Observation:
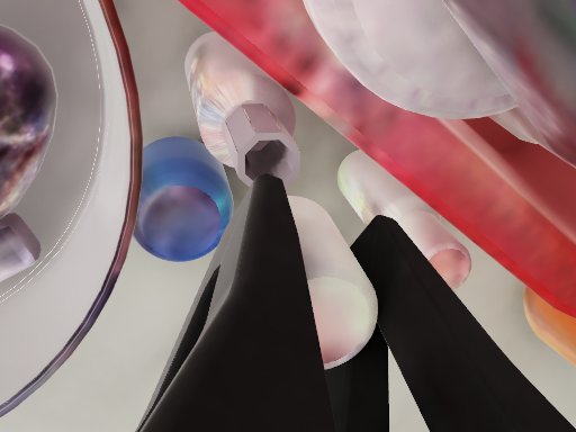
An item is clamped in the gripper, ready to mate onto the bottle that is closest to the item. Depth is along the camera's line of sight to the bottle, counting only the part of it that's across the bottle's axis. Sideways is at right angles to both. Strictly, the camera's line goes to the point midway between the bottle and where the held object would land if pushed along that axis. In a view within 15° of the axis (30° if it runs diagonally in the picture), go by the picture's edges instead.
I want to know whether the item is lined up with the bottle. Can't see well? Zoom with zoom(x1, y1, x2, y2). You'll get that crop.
zoom(170, 70, 490, 390)
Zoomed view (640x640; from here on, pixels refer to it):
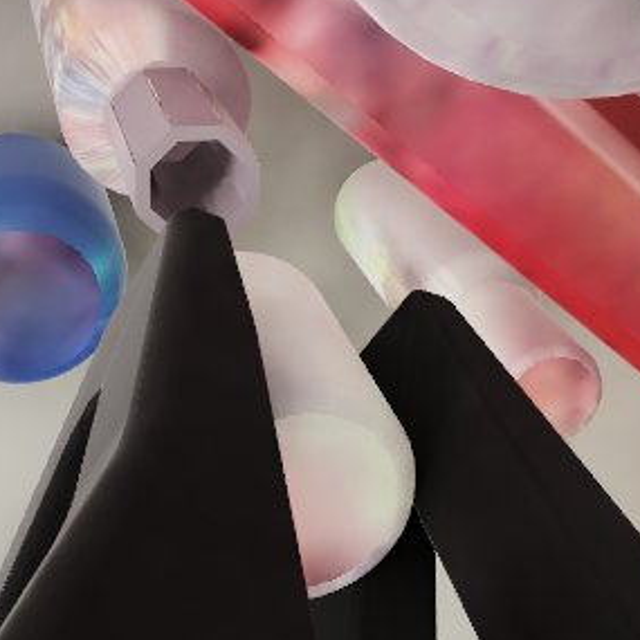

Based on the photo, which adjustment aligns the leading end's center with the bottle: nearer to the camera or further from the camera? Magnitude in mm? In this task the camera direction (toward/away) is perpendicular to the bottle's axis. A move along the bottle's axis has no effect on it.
6.0 mm nearer

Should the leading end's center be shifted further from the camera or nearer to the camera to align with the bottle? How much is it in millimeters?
6.0 mm nearer

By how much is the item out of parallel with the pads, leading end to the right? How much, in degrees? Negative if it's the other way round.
-1
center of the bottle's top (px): (197, 186)
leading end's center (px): (230, 339)
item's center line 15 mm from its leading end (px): (266, 424)
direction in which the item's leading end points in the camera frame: [-0.18, -0.39, 0.90]
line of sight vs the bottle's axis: 21 degrees
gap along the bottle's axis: 19.7 mm
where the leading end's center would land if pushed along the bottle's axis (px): (192, 253)
